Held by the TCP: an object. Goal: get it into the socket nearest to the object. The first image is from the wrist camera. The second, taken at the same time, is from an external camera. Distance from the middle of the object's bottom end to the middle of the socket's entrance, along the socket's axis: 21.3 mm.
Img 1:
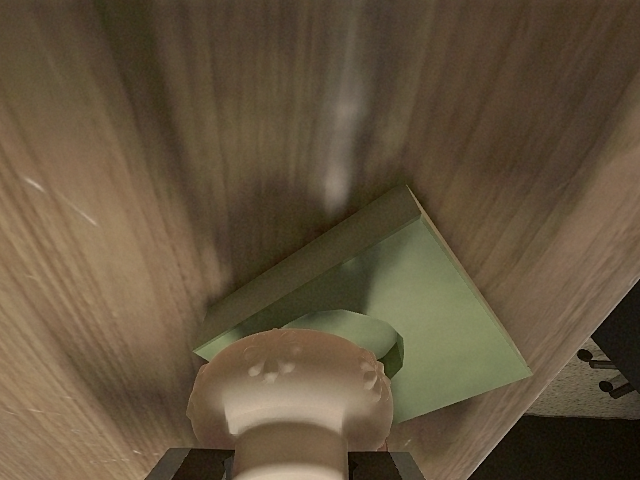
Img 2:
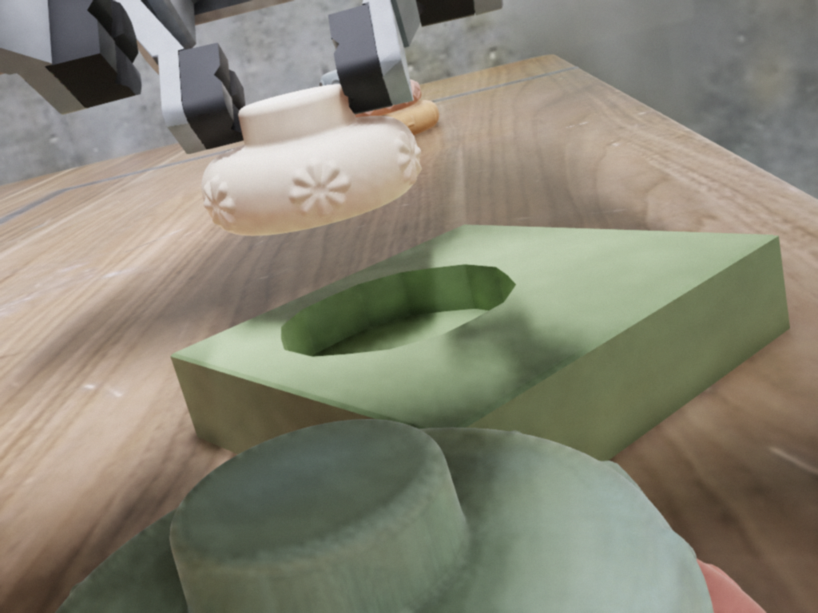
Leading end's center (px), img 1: [295, 377]
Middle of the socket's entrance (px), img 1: [334, 359]
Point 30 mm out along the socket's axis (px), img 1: [339, 445]
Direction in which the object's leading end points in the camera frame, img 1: [-0.02, -0.58, 0.82]
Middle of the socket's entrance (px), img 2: [395, 306]
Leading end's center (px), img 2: [320, 208]
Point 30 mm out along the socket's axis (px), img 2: [362, 175]
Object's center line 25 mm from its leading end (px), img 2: [293, 104]
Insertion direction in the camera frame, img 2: [0.23, 0.93, 0.29]
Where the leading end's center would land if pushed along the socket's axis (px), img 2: [342, 291]
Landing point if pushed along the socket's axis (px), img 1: [298, 319]

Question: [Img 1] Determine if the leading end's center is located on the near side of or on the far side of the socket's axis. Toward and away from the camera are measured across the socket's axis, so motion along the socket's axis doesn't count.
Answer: Near side

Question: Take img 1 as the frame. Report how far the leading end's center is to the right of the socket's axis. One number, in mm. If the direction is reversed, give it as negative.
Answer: -12.9

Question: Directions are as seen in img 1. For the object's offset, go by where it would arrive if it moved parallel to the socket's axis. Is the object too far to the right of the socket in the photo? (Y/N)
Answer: N

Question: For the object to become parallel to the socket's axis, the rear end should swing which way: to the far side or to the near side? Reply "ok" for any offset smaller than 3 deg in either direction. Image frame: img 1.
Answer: ok
